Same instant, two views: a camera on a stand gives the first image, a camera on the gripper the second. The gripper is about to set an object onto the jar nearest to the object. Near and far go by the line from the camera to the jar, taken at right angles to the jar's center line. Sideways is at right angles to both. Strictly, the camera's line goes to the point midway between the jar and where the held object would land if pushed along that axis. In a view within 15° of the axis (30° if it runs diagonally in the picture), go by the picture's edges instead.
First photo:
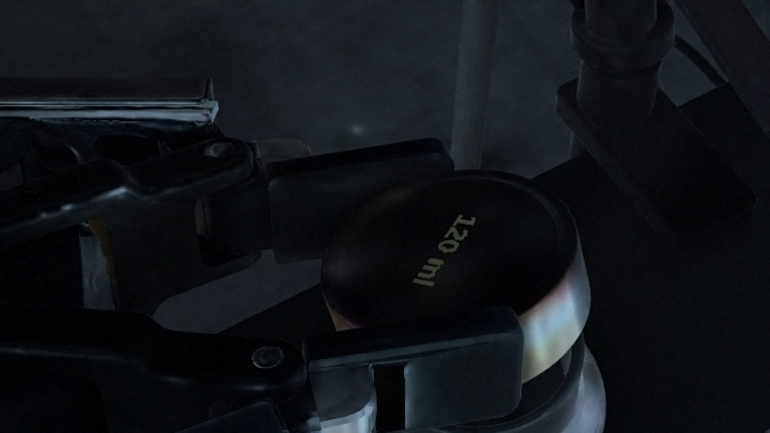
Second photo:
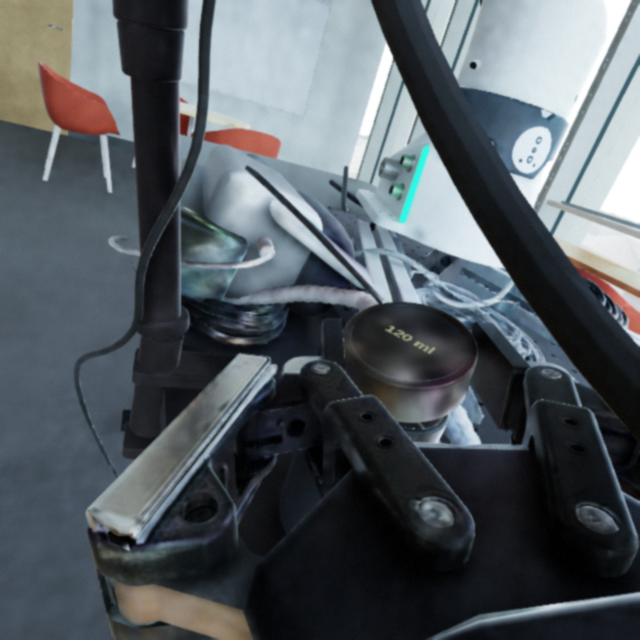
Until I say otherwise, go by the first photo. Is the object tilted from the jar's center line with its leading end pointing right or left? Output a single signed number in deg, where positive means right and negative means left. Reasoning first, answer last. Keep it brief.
Leading end at (464, 311)
10 mm back along its center line: (452, 274)
If it were straight, that would be at (465, 280)
The difference has a component of 13.2 px left
At about 5.26 px/mm, that's 13.2 / 5.26 = 2.5 mm
Its top leans asin(2.5 / 10) = 14° that way, so its leading end points right
Answer: 14

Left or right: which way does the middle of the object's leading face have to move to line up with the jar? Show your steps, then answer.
Leading end at (464, 311), jar at (466, 334)
Gap along the axis ≈ 8.8 mm
Pushed straight on, it lands at (462, 336)
Its miss has a component of 3.6 px left
Scale that way ≈ 5.02 px/mm
Offset = 3.6 / 5.02 = 0.7 mm
Answer: right

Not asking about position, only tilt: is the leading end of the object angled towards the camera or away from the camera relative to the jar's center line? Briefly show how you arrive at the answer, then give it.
Leading end at (464, 311)
10 mm back along its center line: (452, 274)
If it were straight, that would be at (465, 280)
The difference has a component of 7.2 px away from the camera
At about 4.24 px/mm, that's 7.2 / 4.24 = 1.7 mm
Its top leans asin(1.7 / 10) = 10° that way, so its leading end points towards the camera
Answer: towards
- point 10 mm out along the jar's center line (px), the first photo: (468, 306)
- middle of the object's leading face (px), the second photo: (403, 373)
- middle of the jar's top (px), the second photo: (394, 391)
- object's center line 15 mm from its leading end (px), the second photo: (409, 342)
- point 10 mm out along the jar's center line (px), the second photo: (403, 369)
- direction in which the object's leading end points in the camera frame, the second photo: [-0.03, 0.81, 0.58]
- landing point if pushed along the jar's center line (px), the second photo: (395, 392)

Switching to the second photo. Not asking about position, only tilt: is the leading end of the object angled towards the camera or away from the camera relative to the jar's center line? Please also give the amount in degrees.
away, 15°

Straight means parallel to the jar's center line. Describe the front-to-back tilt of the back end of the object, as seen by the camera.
Leaning toward the camera

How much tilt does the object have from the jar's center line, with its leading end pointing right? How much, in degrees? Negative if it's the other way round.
9

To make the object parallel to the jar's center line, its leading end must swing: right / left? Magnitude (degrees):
left, 9°
